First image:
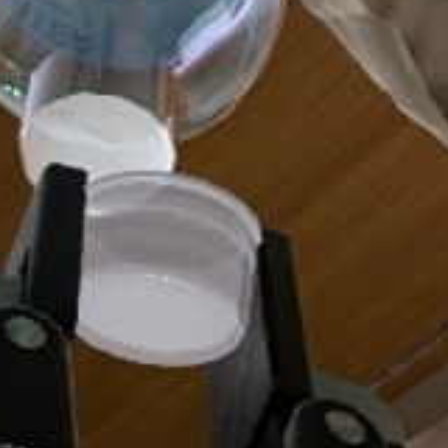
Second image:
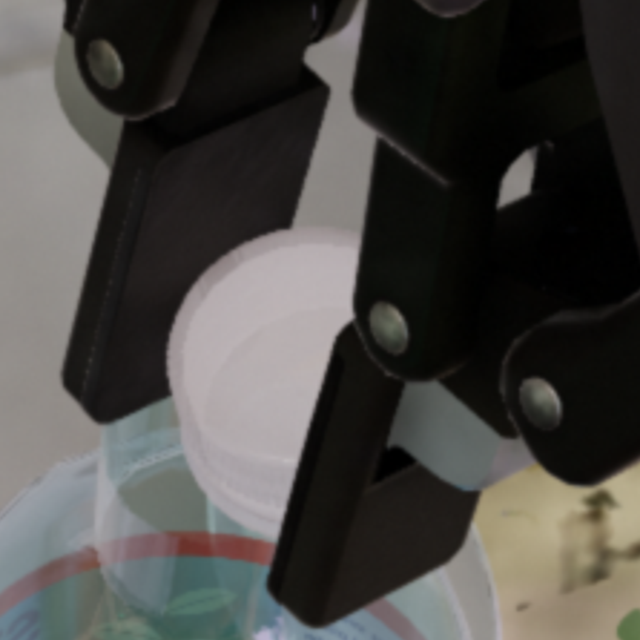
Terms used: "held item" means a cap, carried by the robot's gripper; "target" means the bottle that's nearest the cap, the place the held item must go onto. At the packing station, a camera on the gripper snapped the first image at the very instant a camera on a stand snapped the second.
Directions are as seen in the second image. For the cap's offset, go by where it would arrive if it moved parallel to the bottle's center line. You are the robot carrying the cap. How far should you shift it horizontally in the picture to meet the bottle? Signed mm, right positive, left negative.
-10 mm
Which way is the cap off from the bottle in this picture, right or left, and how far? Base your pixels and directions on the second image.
Right, 10 mm
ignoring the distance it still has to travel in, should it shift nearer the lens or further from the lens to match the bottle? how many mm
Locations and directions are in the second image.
further from the lens, 5 mm
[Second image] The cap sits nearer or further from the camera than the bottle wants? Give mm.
Nearer, 5 mm.
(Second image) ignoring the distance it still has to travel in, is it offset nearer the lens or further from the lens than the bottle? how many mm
nearer the lens, 5 mm
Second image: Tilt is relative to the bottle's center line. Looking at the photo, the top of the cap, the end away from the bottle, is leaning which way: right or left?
left
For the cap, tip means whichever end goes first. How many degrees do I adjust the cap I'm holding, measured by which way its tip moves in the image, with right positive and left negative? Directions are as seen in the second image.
-10°
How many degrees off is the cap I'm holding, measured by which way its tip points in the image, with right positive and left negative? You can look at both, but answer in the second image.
10°
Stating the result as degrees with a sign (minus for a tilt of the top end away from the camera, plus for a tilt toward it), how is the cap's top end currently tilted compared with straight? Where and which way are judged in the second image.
+11°
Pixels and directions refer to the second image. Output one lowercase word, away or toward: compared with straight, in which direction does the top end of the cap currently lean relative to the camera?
toward
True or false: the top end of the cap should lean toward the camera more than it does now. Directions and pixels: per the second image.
False
